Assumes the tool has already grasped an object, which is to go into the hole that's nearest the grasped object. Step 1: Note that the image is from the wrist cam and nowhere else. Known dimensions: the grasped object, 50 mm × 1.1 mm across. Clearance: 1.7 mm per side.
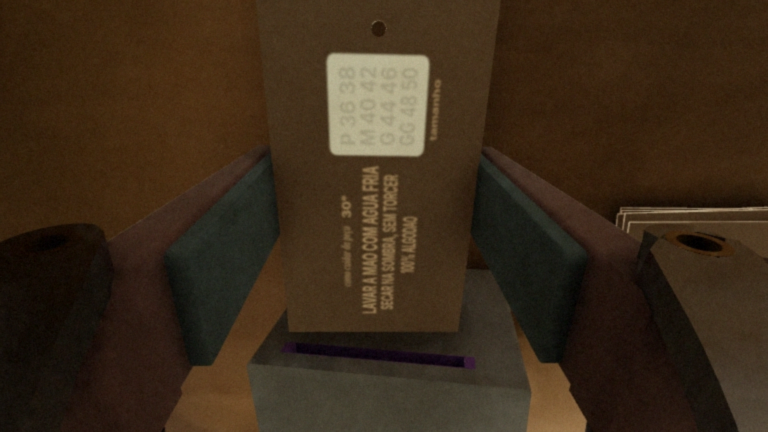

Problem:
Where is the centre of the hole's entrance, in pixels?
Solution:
[375, 354]
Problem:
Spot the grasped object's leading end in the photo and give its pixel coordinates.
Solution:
[374, 330]
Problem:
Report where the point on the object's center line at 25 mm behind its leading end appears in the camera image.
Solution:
[375, 257]
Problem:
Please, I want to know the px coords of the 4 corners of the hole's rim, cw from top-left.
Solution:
[295, 342], [464, 356], [464, 367], [289, 352]
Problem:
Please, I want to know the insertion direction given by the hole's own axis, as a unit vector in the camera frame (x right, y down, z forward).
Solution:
[0.03, 0.94, 0.35]
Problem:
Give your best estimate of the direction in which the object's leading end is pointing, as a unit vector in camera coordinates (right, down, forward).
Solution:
[-0.02, 0.91, 0.41]
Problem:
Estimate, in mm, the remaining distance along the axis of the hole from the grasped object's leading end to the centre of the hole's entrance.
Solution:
8.9 mm
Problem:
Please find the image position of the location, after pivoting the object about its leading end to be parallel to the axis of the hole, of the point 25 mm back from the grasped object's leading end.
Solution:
[370, 254]
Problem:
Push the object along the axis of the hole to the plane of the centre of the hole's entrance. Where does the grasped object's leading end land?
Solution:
[375, 354]
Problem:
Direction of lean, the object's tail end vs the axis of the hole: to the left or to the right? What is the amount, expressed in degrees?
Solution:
right, 3 degrees
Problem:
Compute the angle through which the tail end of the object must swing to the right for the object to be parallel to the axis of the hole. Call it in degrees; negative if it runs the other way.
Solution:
-3
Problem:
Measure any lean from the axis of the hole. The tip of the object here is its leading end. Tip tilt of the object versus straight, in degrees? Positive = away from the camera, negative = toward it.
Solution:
+4°
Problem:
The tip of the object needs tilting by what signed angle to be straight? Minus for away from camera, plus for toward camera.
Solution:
+4°
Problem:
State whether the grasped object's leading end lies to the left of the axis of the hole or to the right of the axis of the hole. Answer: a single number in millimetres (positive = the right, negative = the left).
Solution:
0.0
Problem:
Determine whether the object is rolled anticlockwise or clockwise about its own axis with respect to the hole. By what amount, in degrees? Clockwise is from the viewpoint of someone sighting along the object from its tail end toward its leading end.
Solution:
anticlockwise, 11 degrees
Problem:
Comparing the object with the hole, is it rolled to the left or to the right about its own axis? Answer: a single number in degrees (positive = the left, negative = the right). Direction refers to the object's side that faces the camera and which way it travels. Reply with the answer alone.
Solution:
-11
